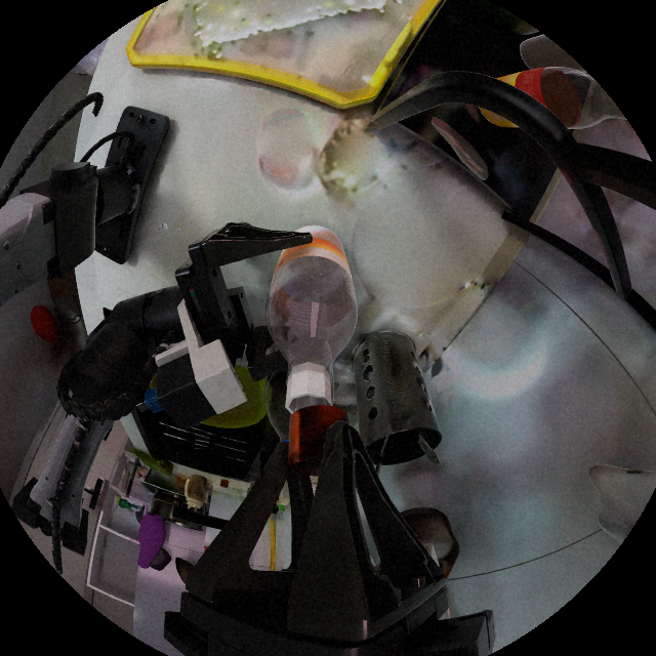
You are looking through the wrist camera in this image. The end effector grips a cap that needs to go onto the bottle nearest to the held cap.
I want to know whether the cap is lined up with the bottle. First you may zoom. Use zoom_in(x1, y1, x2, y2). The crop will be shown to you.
zoom_in(270, 370, 380, 480)
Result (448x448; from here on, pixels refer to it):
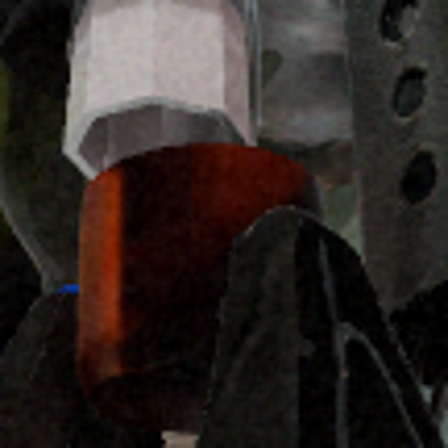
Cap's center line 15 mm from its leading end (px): [208, 327]

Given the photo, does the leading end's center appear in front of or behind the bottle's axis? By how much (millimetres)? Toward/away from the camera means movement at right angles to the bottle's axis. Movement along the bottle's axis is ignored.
1.0 mm in front
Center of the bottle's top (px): [157, 151]

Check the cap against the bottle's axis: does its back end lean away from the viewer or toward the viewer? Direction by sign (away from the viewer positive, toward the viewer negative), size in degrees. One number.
2

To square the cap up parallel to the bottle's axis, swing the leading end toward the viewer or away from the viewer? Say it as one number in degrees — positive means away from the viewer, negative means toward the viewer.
2
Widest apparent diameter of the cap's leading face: 241 px
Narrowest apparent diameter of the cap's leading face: 117 px
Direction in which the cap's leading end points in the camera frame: [-0.06, -0.64, 0.77]

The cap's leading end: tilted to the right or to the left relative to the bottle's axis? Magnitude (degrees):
2° left
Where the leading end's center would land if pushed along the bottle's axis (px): [201, 147]
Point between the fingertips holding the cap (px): [189, 273]
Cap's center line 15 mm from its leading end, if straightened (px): [204, 325]
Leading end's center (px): [202, 207]
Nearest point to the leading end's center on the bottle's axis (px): [156, 211]
